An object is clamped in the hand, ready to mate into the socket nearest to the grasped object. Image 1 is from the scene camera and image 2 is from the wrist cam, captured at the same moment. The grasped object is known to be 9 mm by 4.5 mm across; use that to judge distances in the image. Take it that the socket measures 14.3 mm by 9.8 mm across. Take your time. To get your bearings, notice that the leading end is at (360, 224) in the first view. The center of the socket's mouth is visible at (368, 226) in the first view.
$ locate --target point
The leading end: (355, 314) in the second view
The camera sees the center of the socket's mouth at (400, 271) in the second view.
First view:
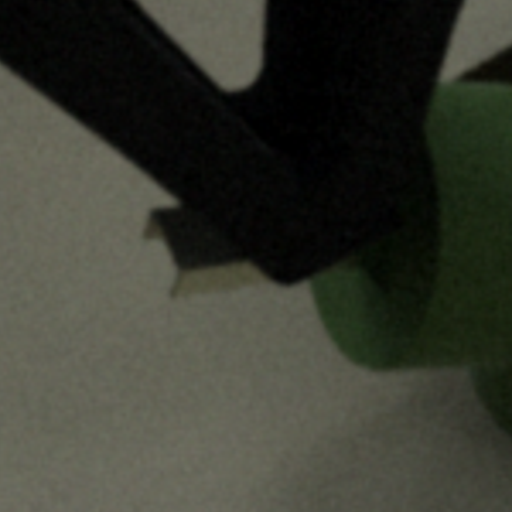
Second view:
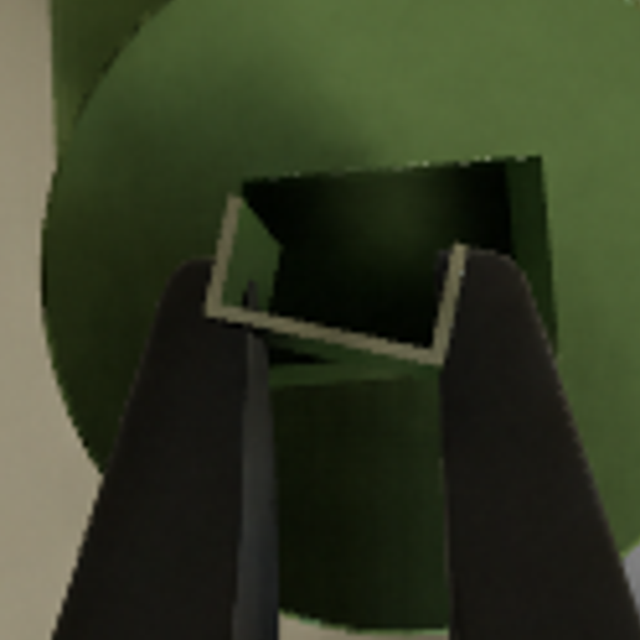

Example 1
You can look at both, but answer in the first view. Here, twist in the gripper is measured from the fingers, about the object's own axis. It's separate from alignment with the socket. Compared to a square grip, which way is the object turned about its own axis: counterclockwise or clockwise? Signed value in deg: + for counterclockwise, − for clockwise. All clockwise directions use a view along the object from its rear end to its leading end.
-14
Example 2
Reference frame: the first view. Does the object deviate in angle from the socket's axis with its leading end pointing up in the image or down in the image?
Up
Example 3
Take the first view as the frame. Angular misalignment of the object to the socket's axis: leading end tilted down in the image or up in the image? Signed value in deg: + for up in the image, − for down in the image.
7
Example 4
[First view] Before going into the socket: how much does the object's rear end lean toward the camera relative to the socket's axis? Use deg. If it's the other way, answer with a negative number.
1
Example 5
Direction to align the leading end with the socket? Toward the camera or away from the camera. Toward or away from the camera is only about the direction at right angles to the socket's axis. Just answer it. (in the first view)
Away
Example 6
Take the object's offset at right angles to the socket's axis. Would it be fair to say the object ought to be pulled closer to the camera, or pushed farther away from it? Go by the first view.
pushed
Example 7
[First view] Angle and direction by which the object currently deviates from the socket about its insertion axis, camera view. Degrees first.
17° clockwise
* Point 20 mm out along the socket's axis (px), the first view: (211, 226)
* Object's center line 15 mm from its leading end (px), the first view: (243, 241)
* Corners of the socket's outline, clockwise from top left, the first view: (353, 158), (404, 222), (383, 294), (333, 229)
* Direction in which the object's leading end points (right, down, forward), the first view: [0.83, -0.17, 0.53]
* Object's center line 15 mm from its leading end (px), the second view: (344, 295)
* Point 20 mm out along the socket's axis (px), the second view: (437, 285)
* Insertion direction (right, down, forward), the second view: [0.00, 0.04, 1.00]
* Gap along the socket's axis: 3 mm
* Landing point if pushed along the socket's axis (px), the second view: (352, 311)
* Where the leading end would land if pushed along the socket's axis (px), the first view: (380, 224)
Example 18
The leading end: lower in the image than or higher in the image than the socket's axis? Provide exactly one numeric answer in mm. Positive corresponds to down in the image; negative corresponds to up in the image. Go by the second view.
2
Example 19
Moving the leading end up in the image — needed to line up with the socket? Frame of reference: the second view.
Yes
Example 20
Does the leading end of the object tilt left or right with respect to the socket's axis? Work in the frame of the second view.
Right
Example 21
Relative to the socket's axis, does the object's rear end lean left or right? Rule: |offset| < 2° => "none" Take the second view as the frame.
Left
